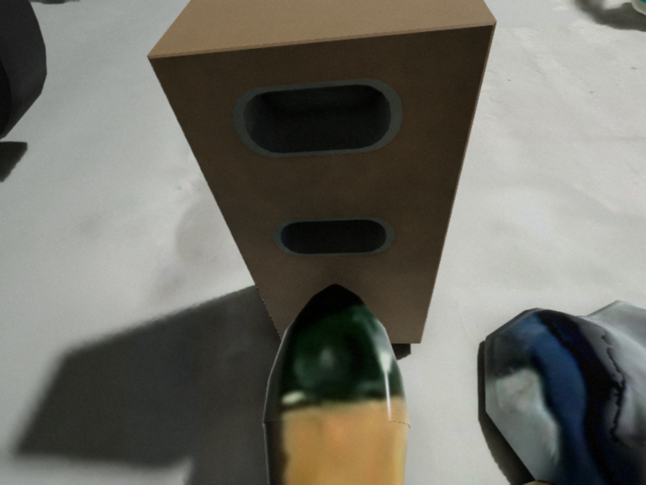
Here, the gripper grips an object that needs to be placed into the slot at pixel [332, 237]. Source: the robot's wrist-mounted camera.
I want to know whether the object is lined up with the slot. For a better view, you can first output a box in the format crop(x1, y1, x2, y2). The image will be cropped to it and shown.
crop(160, 115, 530, 485)
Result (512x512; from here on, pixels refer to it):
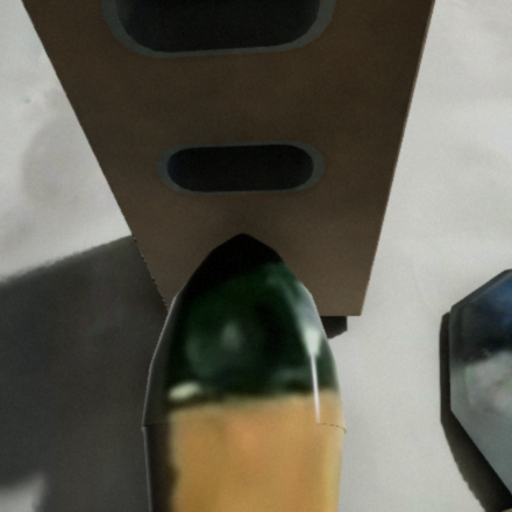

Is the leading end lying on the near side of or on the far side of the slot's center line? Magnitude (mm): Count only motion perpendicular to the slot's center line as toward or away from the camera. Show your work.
Leading end at (242, 238), slot at (239, 169)
Gap along the axis ≈ 4.2 mm
Pushed straight in, it lands at (243, 223)
Its miss has a component of 52.9 px to the far side
Scale that way ≈ 2.65 px/mm
Offset = 52.9 / 2.65 = 20.0 mm
Final answer: far side, 20.0 mm

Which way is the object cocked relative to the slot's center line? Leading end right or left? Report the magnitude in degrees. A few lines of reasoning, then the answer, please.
Leading end at (242, 238)
30 mm back along its center line: (242, 369)
If it were straight, that would be at (238, 368)
The difference has a component of 3.9 px right
At about 5.06 px/mm, that's 3.9 / 5.06 = 0.8 mm
Its tail end leans asin(0.8 / 30) = 2° that way, so its leading end points left
Final answer: left, 2 degrees

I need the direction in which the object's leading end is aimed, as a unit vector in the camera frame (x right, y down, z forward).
[0.02, -0.79, 0.62]

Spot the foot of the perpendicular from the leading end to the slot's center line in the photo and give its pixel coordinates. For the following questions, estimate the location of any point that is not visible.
(238, 185)

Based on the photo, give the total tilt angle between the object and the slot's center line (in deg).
2 degrees
